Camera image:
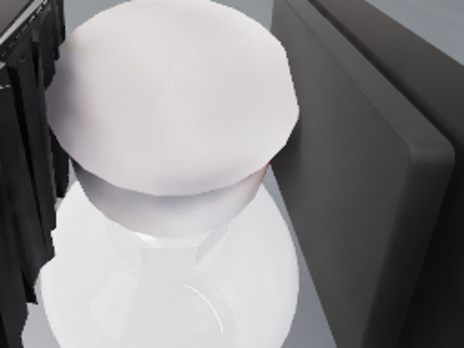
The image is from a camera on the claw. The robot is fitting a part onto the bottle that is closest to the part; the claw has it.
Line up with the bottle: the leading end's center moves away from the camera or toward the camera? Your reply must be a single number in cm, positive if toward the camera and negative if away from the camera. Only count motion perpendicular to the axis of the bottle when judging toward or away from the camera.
0.0
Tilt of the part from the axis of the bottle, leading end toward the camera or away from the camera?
toward
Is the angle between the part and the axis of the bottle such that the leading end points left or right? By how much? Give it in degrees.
left, 1°
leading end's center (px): (168, 144)
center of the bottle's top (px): (166, 182)
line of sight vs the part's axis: 32°
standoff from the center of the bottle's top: 1.5 cm
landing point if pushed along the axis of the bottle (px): (169, 184)
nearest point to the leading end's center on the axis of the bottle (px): (166, 142)
